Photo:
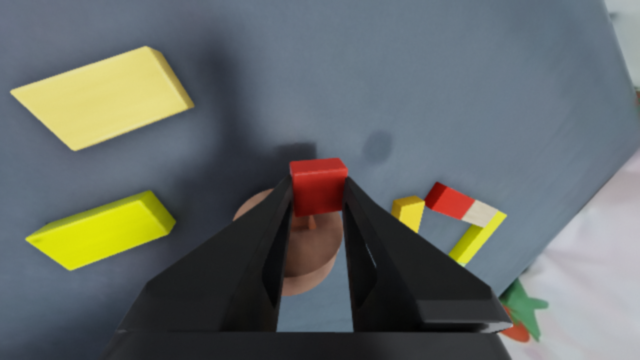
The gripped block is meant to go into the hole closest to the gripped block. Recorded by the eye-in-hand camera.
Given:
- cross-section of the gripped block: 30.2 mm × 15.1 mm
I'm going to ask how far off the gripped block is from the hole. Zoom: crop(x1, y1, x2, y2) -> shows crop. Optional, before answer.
crop(210, 130, 390, 310)
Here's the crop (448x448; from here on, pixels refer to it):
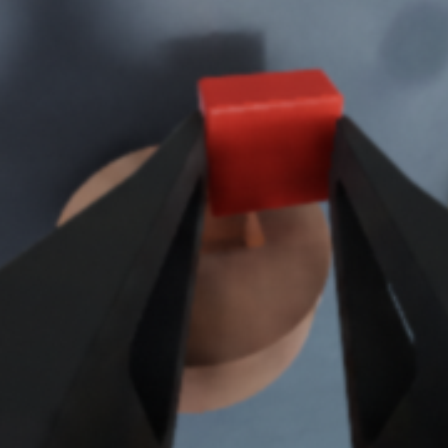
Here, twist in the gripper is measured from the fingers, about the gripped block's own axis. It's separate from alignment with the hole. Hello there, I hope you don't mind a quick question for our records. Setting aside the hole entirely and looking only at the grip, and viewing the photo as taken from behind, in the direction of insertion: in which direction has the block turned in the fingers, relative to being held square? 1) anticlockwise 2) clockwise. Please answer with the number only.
1
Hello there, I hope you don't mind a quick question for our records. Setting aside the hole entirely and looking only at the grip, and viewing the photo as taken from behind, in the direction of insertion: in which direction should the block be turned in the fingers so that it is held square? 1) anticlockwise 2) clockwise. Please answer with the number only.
2
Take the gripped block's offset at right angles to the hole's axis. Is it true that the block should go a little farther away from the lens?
No
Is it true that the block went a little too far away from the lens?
Yes
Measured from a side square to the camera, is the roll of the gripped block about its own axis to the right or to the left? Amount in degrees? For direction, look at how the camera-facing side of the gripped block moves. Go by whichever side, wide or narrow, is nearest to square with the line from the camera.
15 degrees right
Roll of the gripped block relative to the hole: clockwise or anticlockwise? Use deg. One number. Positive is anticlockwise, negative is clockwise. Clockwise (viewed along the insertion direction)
-2
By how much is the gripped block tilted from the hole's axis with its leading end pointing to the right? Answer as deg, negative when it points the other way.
+6
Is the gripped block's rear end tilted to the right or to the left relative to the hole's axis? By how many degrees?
6 degrees left
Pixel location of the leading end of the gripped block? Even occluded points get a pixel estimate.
(266, 191)
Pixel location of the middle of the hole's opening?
(198, 227)
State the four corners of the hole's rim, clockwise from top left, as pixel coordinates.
(133, 210), (250, 196), (265, 244), (137, 264)
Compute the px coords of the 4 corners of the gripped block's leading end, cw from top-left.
(203, 181), (313, 166), (332, 202), (211, 220)
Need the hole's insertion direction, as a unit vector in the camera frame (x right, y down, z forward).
[-0.13, 0.78, 0.61]
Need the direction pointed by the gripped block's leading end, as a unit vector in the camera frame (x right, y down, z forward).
[-0.03, 0.85, 0.53]
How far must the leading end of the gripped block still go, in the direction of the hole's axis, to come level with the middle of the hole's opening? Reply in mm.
14.1 mm
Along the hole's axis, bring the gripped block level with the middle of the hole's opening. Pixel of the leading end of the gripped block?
(260, 227)
